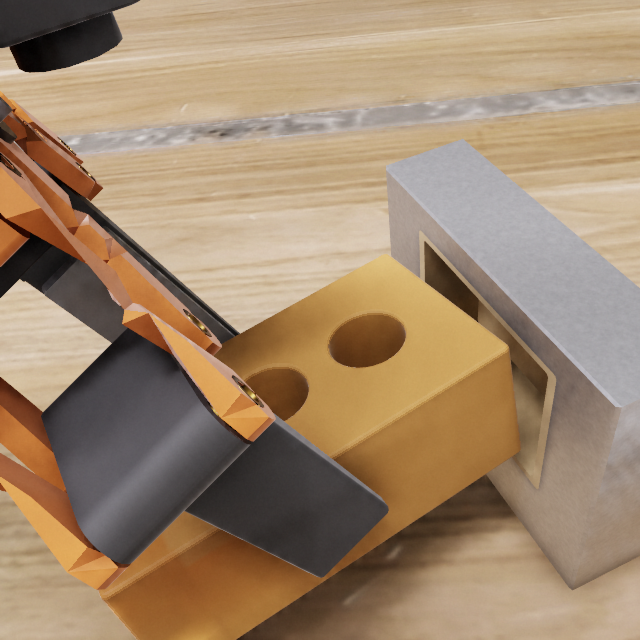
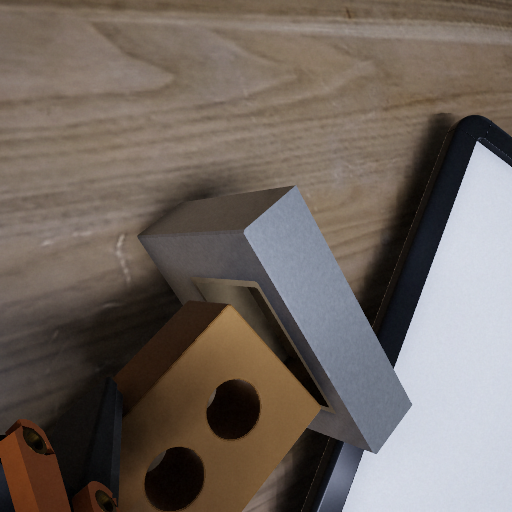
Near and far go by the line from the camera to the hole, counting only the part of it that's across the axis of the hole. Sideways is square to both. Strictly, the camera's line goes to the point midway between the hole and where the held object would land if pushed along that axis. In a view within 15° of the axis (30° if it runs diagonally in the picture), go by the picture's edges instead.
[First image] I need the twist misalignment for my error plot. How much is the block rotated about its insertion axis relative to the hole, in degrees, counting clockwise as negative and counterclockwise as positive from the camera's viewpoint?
7°
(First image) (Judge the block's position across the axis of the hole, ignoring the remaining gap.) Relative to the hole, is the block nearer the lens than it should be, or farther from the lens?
Nearer
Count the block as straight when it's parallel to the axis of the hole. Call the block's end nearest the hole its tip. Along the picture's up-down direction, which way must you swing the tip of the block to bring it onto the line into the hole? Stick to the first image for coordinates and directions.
Downward
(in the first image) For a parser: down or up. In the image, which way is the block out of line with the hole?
up
